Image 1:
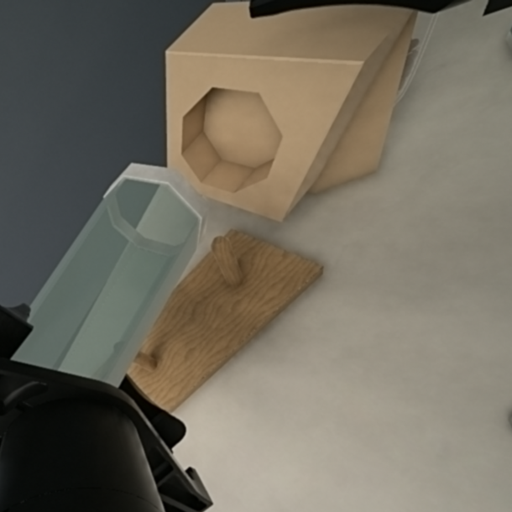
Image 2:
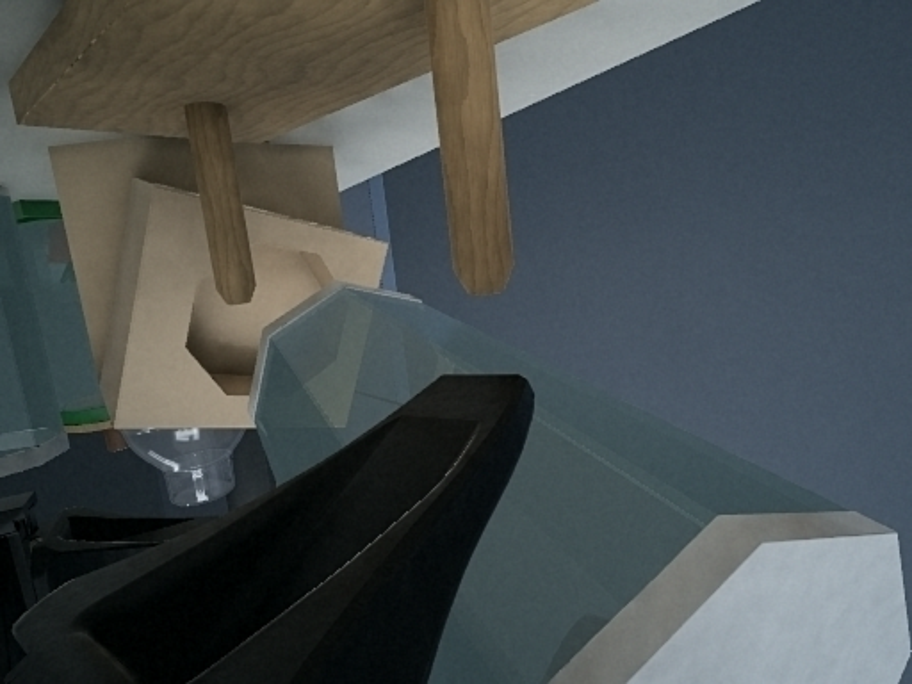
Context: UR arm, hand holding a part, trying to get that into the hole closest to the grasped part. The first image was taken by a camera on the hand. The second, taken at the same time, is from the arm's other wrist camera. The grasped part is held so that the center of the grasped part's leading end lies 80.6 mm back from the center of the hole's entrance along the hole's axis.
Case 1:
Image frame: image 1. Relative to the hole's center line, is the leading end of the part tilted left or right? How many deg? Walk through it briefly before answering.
Leading end at (156, 211)
50 mm back along its center line: (125, 260)
If it were straight, that would be at (116, 256)
The difference has a component of 10.2 px right
At about 1.31 px/mm, that's 10.2 / 1.31 = 7.8 mm
Its back end leans asin(7.8 / 50) = 9° that way, so its leading end points left
Answer: 9° left
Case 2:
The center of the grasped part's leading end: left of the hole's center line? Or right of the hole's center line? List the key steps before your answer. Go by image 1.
Leading end at (156, 211), hole at (224, 146)
Gap along the axis ≈ 80.6 mm
Pushed straight in, it lands at (218, 142)
Its miss has a component of 6.9 px left
Scale that way ≈ 1.22 px/mm
Offset = 6.9 / 1.22 = 5.7 mm
Answer: Left
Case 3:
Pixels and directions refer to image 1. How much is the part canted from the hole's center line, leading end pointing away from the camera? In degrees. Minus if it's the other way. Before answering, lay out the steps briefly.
Leading end at (156, 211)
50 mm back along its center line: (125, 260)
If it were straight, that would be at (116, 256)
The difference has a component of 2.3 px closer to the camera
At about 0.5 px/mm, that's 2.3 / 0.5 = 4.6 mm
Its back end leans asin(4.6 / 50) = 5° that way, so its leading end points farther from the camera
Answer: 5
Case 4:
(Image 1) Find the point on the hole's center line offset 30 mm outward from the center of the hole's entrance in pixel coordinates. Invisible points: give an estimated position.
(201, 171)
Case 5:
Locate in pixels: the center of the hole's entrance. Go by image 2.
(273, 323)
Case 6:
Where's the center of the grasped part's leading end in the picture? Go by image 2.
(353, 379)
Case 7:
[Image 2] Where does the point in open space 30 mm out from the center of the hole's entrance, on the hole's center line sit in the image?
(295, 339)
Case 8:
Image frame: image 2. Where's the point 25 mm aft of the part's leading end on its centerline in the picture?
(372, 400)
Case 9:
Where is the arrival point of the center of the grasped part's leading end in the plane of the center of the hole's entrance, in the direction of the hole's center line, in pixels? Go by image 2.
(282, 329)
